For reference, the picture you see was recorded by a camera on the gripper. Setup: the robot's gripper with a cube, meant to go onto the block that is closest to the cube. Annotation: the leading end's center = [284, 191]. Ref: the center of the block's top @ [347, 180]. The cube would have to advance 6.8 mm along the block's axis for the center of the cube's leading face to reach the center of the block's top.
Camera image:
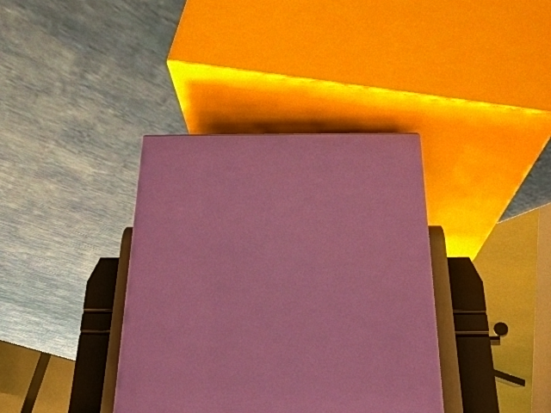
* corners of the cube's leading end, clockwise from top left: [142, 133], [420, 131], [387, 233], [186, 233]
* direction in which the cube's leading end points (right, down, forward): [0.01, -0.92, 0.40]
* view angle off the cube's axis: 65°
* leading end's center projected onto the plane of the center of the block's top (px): [290, 163]
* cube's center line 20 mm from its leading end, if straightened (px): [264, 278]
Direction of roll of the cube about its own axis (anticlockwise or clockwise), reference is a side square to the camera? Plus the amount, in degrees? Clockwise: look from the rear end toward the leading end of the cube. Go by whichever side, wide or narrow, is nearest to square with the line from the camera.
anticlockwise, 2°
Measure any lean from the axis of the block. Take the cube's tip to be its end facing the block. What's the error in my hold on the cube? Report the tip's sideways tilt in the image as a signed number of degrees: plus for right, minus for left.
-11°
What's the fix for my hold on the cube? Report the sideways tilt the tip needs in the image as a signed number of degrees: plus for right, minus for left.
11°
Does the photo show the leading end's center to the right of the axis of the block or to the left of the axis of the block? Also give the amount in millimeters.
left, 13.0 mm
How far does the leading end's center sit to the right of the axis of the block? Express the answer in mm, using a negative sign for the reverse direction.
-13.0
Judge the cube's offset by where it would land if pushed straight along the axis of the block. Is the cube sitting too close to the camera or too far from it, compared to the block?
Too close
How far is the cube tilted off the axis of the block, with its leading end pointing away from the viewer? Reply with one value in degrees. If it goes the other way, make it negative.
-1
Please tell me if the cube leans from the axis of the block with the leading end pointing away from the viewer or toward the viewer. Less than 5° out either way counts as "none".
none
